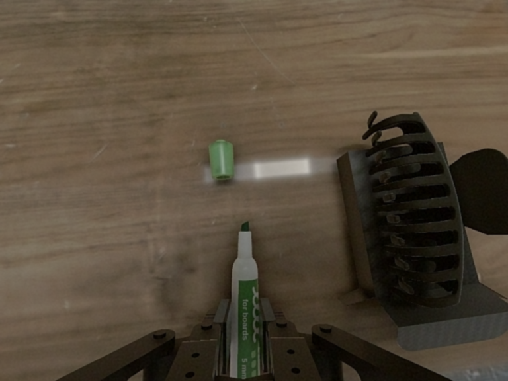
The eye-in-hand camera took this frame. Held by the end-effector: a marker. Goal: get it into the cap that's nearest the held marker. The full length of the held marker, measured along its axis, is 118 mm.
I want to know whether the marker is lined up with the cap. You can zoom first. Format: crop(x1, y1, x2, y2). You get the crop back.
crop(170, 150, 310, 290)
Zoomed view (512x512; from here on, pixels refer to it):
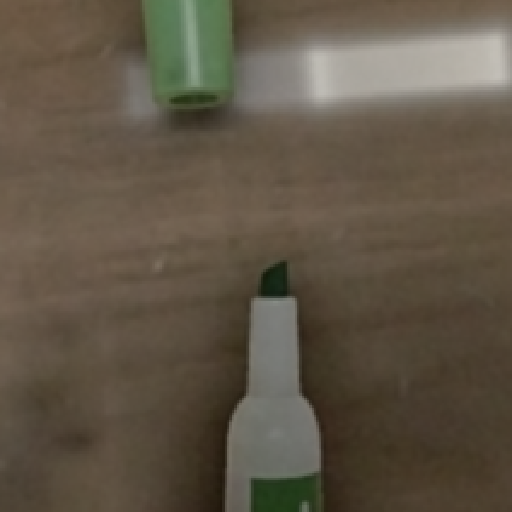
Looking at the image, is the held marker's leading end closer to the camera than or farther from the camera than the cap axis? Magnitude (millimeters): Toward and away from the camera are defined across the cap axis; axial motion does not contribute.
Closer, 5.4 mm
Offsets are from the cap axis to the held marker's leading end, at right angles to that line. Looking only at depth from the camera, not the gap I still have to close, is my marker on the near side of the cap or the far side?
It's on the near side.
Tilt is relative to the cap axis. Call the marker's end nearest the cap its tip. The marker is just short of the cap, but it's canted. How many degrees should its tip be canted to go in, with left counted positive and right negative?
+5°
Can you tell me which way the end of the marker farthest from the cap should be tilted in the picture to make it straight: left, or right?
Right
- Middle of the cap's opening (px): [194, 99]
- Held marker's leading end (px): [278, 260]
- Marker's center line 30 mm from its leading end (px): [278, 436]
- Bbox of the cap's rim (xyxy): [169, 93, 219, 105]
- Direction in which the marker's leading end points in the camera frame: [-0.01, -0.99, 0.16]
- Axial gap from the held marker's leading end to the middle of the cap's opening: 31.7 mm
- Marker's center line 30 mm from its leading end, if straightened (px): [293, 435]
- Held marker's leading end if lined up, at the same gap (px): [206, 267]
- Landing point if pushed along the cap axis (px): [263, 87]
